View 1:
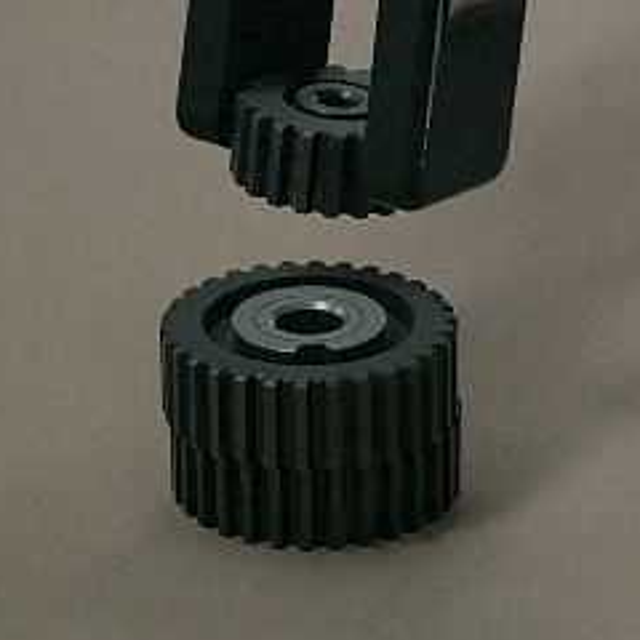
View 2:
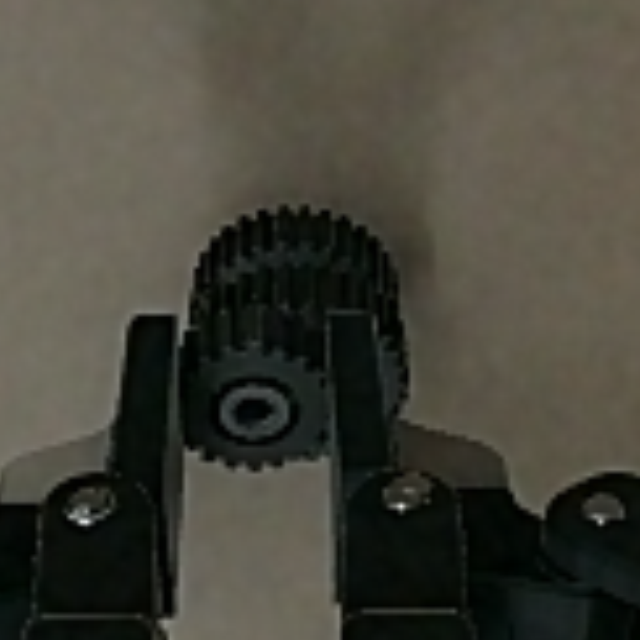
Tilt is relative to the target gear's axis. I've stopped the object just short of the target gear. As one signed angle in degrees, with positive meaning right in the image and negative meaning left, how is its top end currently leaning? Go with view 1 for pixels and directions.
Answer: 6°

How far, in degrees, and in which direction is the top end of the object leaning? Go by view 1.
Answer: 6° to the right

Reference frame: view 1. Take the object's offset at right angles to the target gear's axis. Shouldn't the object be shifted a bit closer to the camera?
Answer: Yes

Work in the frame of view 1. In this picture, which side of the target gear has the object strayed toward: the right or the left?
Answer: It has strayed toward the right.

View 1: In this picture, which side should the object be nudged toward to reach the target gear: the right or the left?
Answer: It should be nudged toward the left.

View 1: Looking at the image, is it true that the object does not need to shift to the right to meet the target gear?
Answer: Yes
